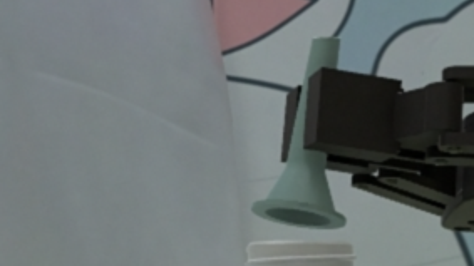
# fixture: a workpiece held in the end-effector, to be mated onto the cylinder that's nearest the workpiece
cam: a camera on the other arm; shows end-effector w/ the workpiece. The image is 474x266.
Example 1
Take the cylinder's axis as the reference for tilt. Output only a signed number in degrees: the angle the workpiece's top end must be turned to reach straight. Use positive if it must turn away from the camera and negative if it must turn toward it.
-8
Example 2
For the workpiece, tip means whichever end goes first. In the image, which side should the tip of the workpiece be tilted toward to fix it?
Right
